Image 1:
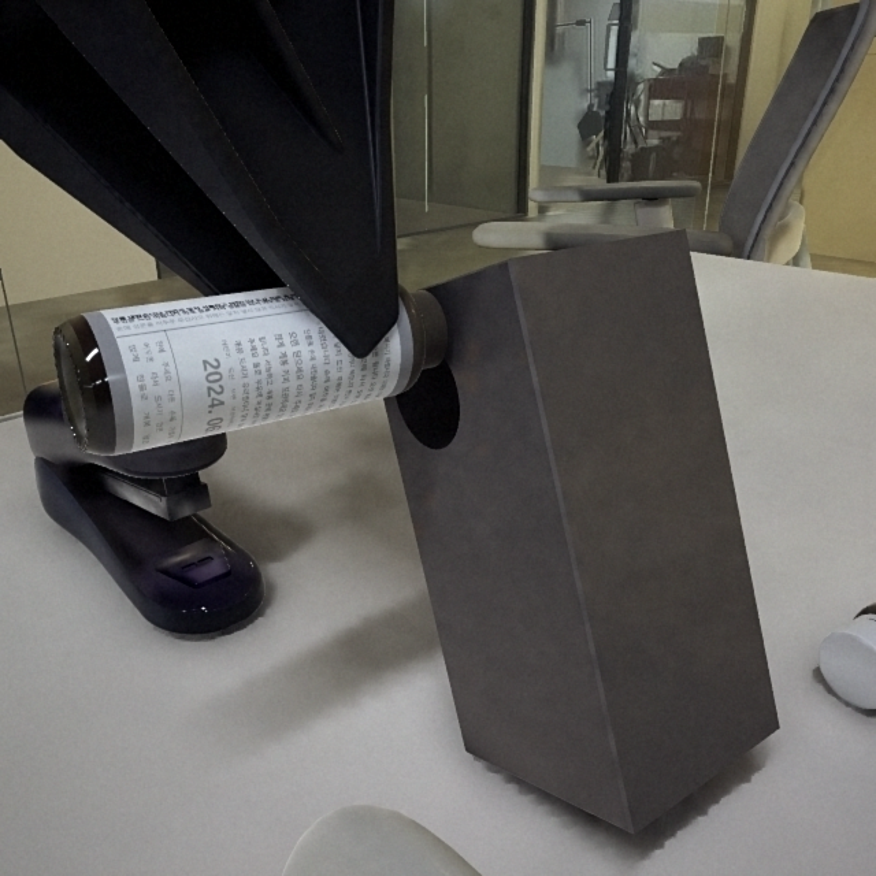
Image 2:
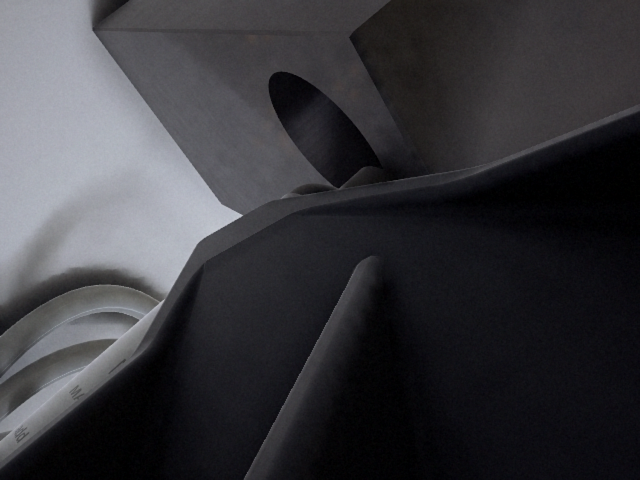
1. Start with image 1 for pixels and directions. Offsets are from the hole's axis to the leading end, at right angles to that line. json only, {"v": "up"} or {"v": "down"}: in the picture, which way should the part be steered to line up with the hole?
{"v": "down"}
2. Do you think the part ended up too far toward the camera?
Yes
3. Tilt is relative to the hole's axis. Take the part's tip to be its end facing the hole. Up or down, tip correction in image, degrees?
Up 2°
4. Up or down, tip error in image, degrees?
Down 2°
